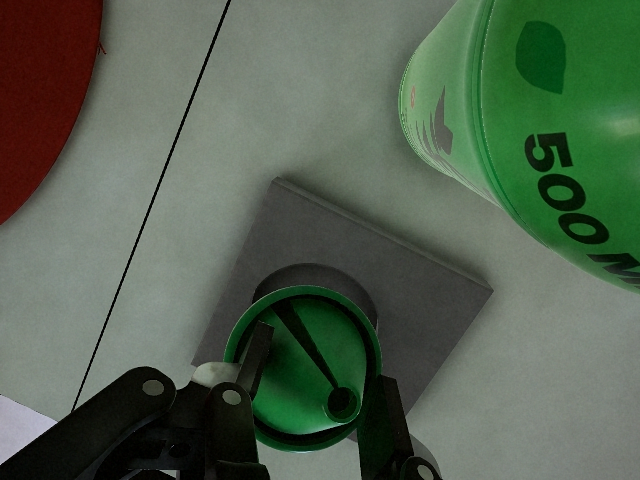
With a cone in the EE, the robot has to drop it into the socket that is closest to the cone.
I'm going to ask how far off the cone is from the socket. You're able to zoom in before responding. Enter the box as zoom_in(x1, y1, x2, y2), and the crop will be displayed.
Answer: zoom_in(130, 120, 490, 480)
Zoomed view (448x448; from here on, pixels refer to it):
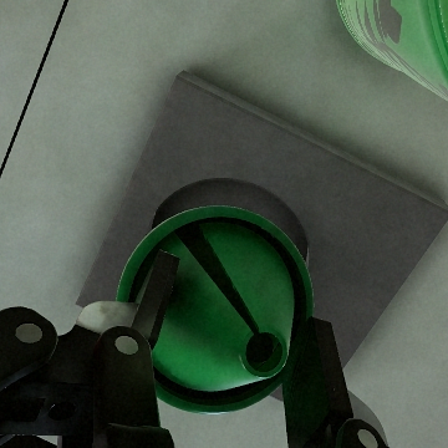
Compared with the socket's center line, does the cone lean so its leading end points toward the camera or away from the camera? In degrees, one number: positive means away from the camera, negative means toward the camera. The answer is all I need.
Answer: 29
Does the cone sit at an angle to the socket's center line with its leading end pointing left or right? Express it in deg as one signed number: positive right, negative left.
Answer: -11
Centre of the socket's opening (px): [225, 255]
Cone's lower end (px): [214, 303]
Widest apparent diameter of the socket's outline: 165 px
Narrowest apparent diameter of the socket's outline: 145 px
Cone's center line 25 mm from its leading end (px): [228, 316]
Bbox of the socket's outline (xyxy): [145, 178, 308, 325]
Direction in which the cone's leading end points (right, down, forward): [-0.21, 0.14, 0.97]
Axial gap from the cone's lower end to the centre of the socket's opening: 35.2 mm
